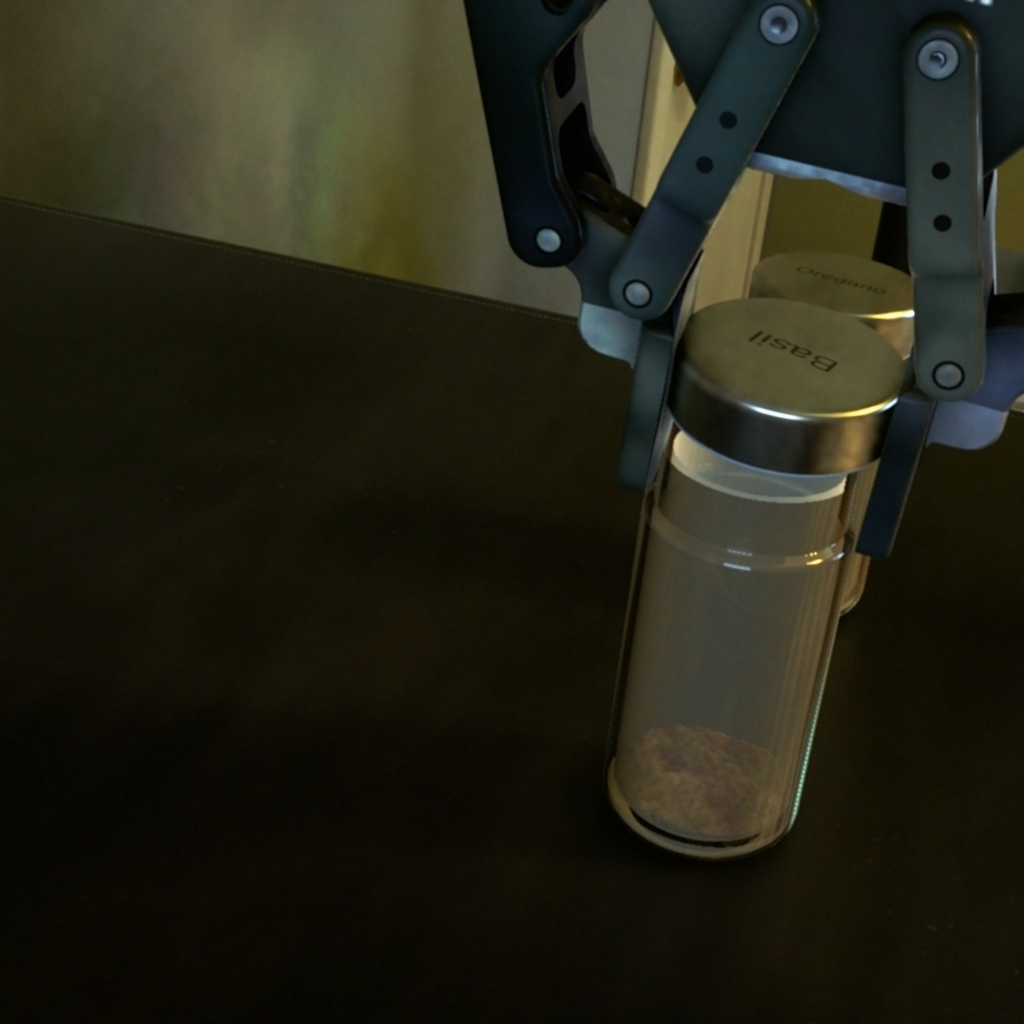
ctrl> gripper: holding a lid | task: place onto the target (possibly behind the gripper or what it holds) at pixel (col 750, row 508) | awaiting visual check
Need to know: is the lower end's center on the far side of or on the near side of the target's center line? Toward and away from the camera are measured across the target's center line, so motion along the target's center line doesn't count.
near side
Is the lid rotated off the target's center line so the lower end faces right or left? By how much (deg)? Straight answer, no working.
2° left
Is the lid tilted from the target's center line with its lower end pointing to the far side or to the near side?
far side
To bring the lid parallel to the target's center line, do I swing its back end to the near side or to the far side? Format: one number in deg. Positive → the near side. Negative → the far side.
-6
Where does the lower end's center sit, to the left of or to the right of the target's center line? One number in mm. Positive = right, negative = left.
2
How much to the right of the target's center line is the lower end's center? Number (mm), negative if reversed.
2
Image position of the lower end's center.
(778, 413)
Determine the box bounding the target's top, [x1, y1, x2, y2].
[647, 460, 854, 561]
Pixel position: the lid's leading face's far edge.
(788, 359)
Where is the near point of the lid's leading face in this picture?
(767, 474)
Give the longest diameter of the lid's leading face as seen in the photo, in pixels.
232
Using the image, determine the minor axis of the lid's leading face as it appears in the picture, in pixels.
117
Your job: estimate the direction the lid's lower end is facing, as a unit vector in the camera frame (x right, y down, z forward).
[-0.10, 0.81, 0.58]
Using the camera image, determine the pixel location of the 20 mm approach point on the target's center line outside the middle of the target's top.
(766, 420)
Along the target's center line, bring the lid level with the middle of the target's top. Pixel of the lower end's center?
(757, 532)
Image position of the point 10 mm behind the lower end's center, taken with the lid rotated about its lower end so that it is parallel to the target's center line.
(787, 366)
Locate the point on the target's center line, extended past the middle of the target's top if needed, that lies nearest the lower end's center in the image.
(771, 392)
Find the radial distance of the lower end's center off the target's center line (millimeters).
10
